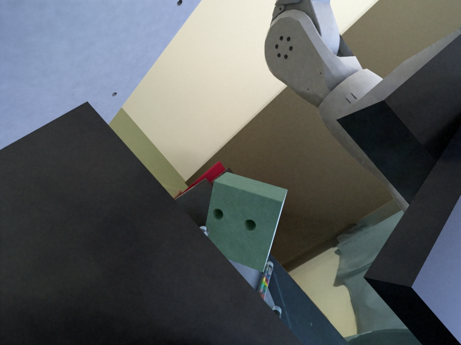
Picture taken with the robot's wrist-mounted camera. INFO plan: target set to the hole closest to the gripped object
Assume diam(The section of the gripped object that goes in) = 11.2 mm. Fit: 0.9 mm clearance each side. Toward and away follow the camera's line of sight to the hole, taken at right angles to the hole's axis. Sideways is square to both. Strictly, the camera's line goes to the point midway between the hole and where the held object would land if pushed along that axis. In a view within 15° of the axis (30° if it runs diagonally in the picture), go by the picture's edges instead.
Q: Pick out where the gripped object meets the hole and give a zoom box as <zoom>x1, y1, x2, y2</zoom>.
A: <zoom>150, 170, 250, 270</zoom>
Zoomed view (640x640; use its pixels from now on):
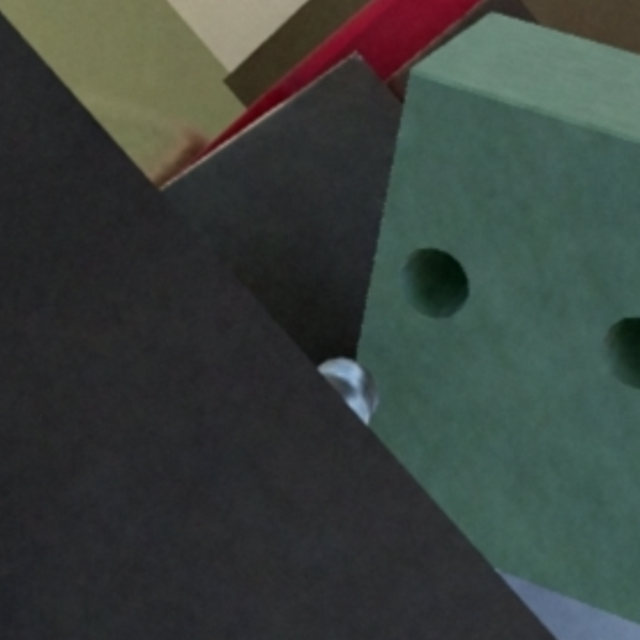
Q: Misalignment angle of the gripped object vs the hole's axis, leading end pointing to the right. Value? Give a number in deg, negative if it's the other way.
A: -5
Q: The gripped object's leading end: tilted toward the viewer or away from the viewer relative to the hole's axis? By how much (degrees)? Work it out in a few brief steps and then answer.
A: Leading end at (343, 391)
10 mm back along its center line: (331, 414)
If it were straight, that would be at (316, 421)
The difference has a component of 14.2 px toward the viewer
At about 5.57 px/mm, that's 14.2 / 5.57 = 2.5 mm
Its rear end leans asin(2.5 / 10) = 14° that way, so its leading end points away from the viewer
Final answer: Away, 14°
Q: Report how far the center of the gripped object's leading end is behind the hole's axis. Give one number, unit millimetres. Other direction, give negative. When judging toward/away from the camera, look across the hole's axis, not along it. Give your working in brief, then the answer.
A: Leading end at (343, 391), hole at (433, 283)
Gap along the axis ≈ 29.4 mm
Pushed straight in, it lands at (414, 315)
Its miss has a component of 36.4 px away from the viewer
Scale that way ≈ 5.05 px/mm
Offset = 36.4 / 5.05 = 7.2 mm
Final answer: +7.2
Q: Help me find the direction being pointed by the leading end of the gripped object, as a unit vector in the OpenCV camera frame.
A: [0.08, -0.10, 0.99]
